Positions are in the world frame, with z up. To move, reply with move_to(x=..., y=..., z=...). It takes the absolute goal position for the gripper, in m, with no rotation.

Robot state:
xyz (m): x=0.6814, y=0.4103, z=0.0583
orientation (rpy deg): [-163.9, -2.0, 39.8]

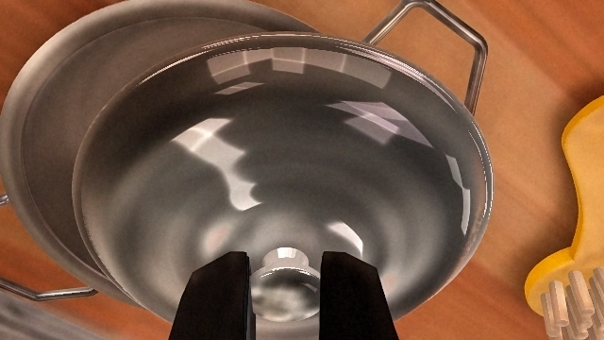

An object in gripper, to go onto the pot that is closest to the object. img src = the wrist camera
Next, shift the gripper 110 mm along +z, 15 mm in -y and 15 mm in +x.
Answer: move_to(x=0.6964, y=0.3953, z=0.1683)
